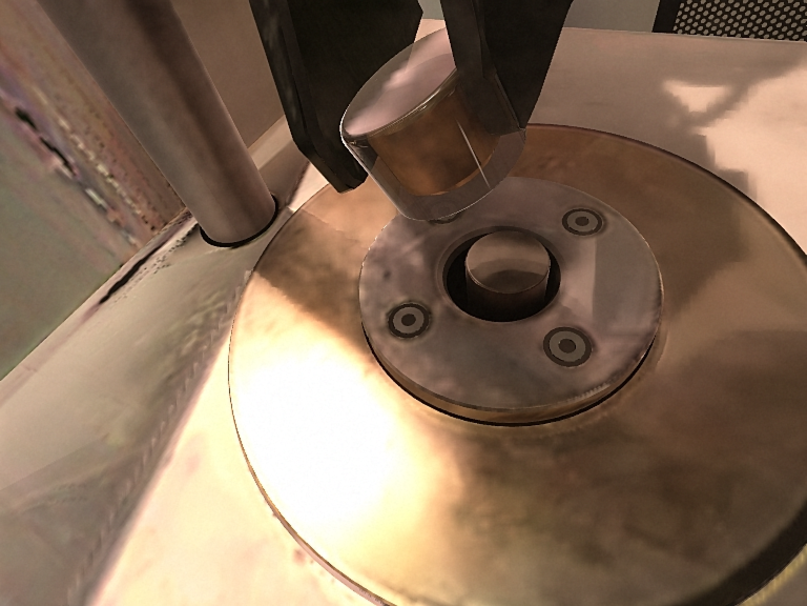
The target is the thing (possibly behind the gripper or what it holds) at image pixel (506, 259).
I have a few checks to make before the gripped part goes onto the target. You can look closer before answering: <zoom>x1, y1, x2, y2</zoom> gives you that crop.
<zoom>290, 0, 690, 400</zoom>
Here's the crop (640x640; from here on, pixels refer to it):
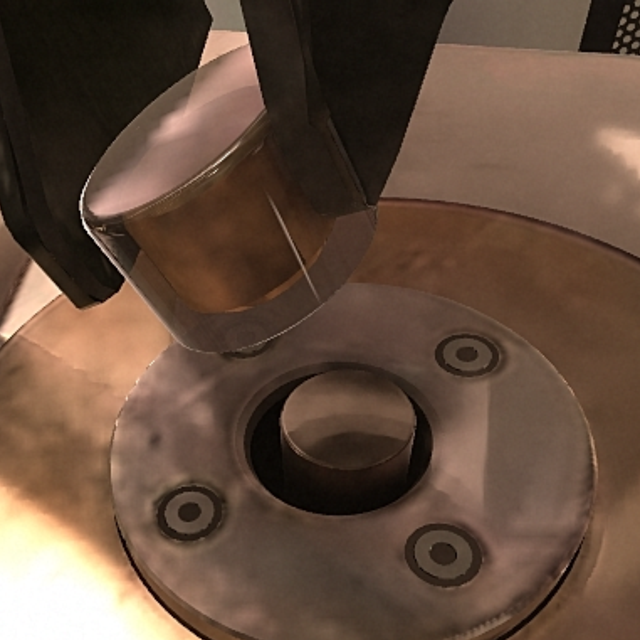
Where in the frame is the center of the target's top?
[346, 415]
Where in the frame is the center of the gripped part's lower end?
[267, 266]
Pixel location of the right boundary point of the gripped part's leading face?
[380, 214]
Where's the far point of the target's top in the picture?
[344, 366]
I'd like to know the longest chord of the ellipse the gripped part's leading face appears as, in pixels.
243
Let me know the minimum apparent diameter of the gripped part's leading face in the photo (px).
121
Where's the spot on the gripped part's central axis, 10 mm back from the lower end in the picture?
[218, 189]
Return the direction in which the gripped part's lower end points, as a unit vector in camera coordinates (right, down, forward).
[0.55, 0.54, 0.63]
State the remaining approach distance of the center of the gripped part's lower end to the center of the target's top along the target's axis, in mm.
28 mm
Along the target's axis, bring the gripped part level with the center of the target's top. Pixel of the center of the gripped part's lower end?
[278, 435]
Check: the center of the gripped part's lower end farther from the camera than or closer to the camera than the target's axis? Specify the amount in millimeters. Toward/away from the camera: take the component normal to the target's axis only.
3 mm closer
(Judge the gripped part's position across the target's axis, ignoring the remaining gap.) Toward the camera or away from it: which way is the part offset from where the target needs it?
Toward
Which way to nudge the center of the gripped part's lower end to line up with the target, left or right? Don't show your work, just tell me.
Right
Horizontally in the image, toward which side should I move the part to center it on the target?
The right.
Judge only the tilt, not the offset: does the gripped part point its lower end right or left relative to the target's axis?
Right
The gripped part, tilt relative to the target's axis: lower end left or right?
Right
